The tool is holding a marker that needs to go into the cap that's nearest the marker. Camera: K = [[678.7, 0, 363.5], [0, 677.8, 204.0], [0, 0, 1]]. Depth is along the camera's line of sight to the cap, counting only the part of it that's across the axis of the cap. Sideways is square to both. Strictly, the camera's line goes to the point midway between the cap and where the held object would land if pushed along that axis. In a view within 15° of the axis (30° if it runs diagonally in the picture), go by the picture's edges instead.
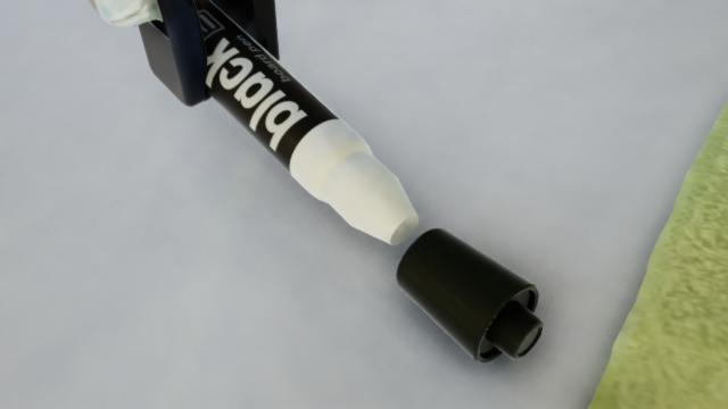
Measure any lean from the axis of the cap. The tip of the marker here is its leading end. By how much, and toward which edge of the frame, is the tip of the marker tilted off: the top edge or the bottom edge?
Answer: 6° toward the bottom edge
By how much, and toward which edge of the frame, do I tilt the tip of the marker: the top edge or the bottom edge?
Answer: 6° toward the top edge
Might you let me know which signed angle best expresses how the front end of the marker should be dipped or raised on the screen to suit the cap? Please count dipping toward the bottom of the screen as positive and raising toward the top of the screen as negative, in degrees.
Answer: -6°
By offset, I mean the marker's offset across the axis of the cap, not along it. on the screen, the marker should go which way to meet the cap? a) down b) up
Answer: a
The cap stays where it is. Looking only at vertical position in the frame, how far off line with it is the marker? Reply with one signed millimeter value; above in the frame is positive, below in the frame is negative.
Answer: +2.4 mm
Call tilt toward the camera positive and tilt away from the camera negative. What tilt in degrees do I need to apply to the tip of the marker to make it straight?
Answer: +7°
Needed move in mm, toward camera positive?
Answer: -3.3 mm
